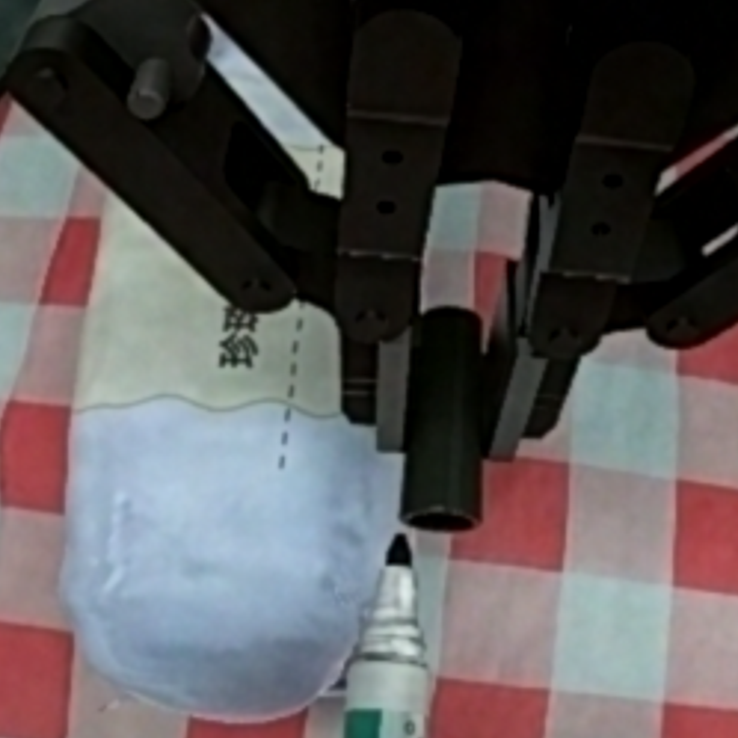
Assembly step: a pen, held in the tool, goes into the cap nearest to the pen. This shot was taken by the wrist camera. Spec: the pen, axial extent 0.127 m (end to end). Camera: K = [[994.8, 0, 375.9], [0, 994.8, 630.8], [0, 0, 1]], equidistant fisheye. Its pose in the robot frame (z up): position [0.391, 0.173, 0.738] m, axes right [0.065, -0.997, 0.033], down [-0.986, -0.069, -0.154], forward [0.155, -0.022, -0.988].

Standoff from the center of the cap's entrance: 2.1 mm
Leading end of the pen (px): x=400, y=533
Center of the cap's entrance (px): x=440, y=522
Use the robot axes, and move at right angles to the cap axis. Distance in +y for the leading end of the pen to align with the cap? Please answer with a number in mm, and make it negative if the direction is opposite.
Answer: -7.3
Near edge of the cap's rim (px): x=441, y=513
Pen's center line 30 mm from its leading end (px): x=389, y=686
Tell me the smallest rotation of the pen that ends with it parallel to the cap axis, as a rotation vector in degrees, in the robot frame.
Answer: [0, -4, 1]
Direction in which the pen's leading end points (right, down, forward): [0.08, -0.97, 0.21]
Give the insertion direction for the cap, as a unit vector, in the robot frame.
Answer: [1.00, 0.00, 0.00]
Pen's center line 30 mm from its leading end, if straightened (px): x=391, y=687
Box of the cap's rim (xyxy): [407, 513, 473, 530]
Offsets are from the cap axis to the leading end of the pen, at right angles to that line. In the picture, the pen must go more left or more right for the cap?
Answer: More right
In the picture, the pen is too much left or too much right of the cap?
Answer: Too much left
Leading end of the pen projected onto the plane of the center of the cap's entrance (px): x=401, y=522
